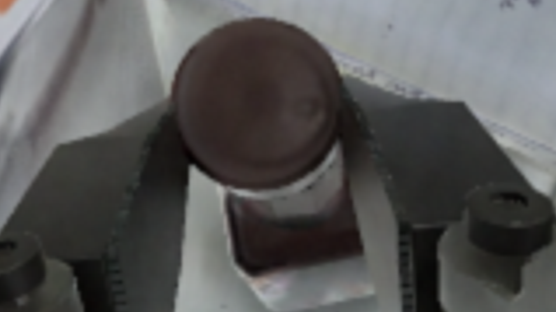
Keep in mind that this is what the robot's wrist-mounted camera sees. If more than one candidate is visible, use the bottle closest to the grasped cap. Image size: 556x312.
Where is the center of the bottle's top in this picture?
[289, 150]
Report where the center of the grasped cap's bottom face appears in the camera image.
[263, 119]
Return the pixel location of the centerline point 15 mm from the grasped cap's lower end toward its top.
[257, 99]
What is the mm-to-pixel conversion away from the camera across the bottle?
4.3
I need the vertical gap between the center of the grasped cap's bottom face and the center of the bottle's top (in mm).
28 mm
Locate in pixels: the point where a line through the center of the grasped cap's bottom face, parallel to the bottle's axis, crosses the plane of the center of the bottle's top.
[282, 177]
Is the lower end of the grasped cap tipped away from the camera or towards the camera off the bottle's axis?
Away
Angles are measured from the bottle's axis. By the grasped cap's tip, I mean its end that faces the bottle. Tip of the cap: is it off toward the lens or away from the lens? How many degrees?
Away from the lens, 15°
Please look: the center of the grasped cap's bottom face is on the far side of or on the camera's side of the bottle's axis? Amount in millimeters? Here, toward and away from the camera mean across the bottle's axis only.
Camera's side, 5 mm
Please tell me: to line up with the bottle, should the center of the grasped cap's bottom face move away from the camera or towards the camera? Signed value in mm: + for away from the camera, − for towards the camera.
5
